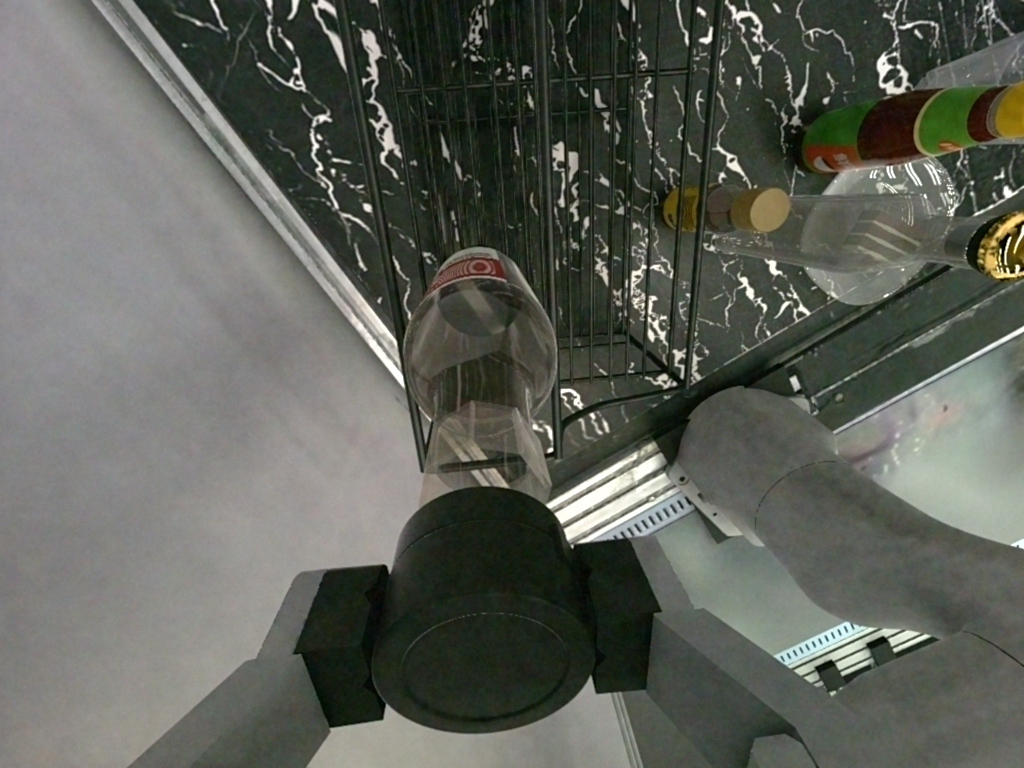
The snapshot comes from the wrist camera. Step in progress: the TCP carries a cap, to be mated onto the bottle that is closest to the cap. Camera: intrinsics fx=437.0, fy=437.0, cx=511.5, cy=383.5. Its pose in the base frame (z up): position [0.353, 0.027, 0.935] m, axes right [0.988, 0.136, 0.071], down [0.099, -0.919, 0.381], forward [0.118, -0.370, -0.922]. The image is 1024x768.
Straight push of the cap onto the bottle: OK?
No. Swing the cap's tail end 2.5 degrees towards the camera, pivoting on its leading end. Shift the cap 1 mm right and 5 mm towards the camera. Then push it straight on.
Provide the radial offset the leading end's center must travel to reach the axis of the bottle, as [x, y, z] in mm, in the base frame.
[-0.1, 4.6, 0.0]
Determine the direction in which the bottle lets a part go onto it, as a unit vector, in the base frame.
[0.00, 0.00, -1.00]
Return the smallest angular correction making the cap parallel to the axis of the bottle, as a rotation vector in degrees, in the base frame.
[-2, -1, 0]
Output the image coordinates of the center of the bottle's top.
(484, 499)
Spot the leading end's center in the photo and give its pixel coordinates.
(482, 552)
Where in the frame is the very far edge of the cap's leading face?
(484, 610)
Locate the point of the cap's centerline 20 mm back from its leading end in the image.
(485, 652)
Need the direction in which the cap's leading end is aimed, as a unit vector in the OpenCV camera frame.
[-0.08, -0.42, 0.90]
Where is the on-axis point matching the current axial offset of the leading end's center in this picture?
(485, 534)
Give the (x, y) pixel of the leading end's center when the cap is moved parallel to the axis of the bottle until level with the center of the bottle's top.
(482, 516)
